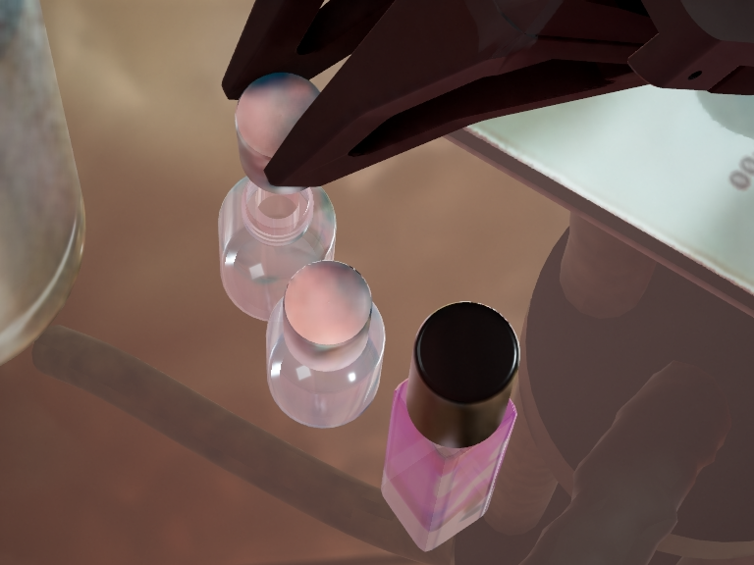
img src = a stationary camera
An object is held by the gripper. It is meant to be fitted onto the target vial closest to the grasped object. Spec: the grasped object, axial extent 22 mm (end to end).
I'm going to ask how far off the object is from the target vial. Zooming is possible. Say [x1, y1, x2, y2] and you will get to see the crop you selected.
[190, 70, 400, 280]
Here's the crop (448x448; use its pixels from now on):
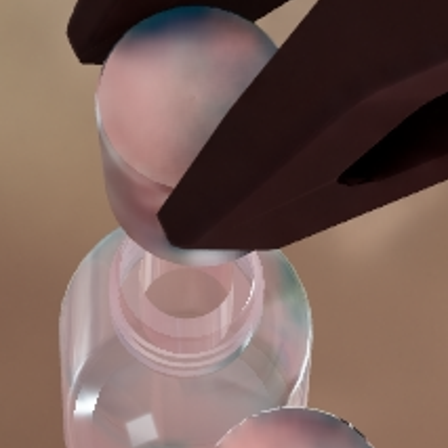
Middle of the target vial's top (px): x=186, y=273
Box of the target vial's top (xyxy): [117, 208, 255, 339]

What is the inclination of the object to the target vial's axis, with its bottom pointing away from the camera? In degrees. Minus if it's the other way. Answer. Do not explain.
0.3
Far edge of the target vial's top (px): x=187, y=207
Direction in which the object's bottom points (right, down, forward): [-0.01, 0.26, 0.97]

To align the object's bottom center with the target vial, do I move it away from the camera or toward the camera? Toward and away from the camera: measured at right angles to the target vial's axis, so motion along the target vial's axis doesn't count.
Toward

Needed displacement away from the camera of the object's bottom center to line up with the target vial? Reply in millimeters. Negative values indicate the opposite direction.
-3.1
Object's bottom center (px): x=200, y=175
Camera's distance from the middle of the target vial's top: 58.4 cm
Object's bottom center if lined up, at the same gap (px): x=187, y=208
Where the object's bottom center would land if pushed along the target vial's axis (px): x=198, y=241
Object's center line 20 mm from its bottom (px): x=196, y=103
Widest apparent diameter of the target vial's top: 139 px
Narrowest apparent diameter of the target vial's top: 129 px

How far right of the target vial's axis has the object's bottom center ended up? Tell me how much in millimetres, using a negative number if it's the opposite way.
1.0
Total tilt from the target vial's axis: 1.4°
